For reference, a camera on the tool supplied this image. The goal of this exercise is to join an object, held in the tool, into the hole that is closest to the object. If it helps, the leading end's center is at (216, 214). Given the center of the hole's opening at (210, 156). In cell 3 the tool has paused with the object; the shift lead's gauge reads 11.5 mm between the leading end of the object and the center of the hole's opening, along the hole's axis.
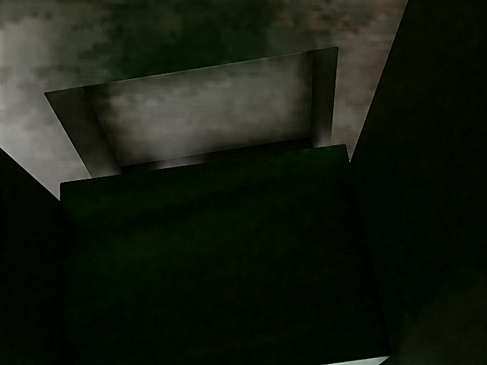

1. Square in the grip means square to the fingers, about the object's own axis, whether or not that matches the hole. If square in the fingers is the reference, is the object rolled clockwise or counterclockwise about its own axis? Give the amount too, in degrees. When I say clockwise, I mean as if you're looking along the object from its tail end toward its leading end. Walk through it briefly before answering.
Across its leading end, its midline runs from (100, 230) to (333, 198)
Square in the fingers, that would run from (101, 230) to (333, 198)
So it's rolled about 0°
Answer: 0°
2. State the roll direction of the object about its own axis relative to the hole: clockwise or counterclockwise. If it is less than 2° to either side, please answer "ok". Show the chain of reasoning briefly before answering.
Across its leading end, its midline runs from (100, 230) to (333, 198)
Matched to the hole, that would run from (101, 230) to (333, 198)
So it's rolled about 0°
Answer: ok
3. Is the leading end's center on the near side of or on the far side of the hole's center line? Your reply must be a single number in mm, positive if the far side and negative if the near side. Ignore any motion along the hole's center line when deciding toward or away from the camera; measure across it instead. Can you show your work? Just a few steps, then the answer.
Leading end at (216, 214), hole at (210, 156)
Gap along the axis ≈ 11.5 mm
Pushed straight in, it lands at (209, 155)
Its miss has a component of 0.8 px to the near side
Scale that way ≈ 3.42 px/mm
Offset = 0.8 / 3.42 = 0.2 mm
Answer: -0.2
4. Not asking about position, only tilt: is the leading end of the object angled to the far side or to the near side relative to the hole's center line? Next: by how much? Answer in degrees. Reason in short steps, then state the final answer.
Leading end at (216, 214)
20 mm back along its center line: (231, 343)
If it were straight, that would be at (232, 339)
The difference has a component of 6.2 px to the far side
At about 2.14 px/mm, that's 6.2 / 2.14 = 2.9 mm
Its tail end leans asin(2.9 / 20) = 8° that way, so its leading end points to the near side
Answer: 8° to the near side
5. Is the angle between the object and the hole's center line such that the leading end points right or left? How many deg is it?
1° right
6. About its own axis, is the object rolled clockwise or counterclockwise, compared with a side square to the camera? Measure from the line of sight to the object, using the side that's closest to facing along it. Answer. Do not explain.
Counterclockwise
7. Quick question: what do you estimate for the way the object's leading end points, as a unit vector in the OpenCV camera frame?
[-0.12, -0.91, 0.40]
